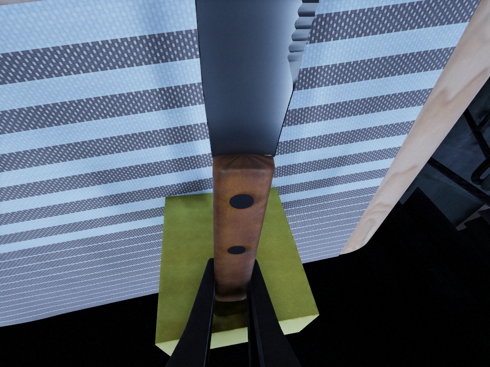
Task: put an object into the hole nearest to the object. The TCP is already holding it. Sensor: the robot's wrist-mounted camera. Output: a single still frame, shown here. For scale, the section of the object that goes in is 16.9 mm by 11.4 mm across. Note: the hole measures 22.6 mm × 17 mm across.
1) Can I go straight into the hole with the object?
Not yet. Twist the object 6 degrees counterclockwise, as seen from its rear end. Then push it straight in.
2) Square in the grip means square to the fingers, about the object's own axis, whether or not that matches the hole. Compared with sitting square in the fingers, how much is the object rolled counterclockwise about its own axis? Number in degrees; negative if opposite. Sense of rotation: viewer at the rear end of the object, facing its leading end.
2
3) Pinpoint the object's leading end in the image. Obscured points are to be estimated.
(230, 291)
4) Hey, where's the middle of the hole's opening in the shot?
(232, 297)
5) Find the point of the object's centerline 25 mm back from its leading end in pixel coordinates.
(231, 274)
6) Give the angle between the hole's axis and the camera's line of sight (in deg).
16 degrees
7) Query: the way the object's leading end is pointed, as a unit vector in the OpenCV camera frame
[-0.07, 0.65, 0.75]
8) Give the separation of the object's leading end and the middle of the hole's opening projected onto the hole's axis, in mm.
3.9 mm
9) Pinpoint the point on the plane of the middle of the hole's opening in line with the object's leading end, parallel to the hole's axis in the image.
(230, 293)
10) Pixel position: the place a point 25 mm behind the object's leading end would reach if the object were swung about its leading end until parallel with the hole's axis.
(231, 273)
